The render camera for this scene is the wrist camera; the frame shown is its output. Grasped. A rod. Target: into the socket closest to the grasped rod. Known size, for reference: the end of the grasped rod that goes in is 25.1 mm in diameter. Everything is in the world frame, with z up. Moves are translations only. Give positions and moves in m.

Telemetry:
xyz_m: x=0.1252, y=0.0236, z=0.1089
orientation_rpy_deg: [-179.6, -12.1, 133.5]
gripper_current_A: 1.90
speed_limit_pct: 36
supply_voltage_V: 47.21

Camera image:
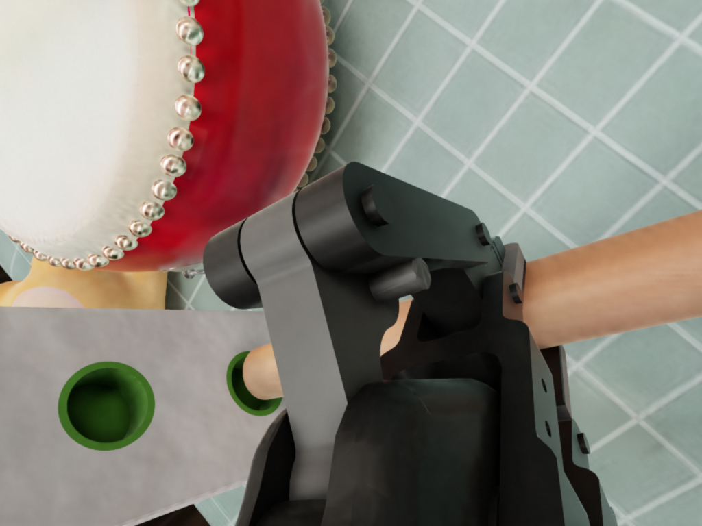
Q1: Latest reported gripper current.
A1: 1.90 A

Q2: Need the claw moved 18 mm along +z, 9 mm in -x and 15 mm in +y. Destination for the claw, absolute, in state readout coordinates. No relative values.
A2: x=0.1162, y=0.0386, z=0.1269
